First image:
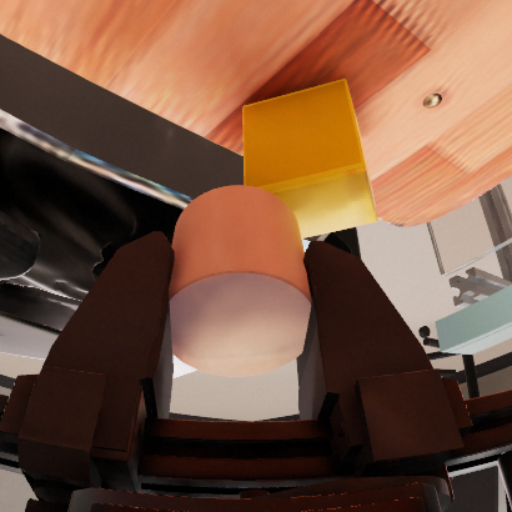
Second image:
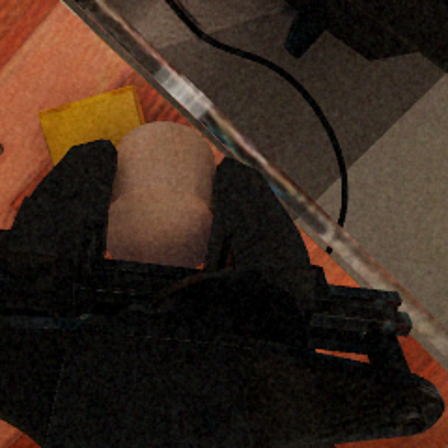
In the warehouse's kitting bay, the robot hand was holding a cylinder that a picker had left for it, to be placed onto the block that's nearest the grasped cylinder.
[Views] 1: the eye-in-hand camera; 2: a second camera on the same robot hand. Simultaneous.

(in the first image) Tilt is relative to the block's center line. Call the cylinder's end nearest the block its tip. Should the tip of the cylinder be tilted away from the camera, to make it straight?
No
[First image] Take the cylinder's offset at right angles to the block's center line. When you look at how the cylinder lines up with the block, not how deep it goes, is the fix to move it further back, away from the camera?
Yes
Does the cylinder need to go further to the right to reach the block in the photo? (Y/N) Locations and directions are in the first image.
Y
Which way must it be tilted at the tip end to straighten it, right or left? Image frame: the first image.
right
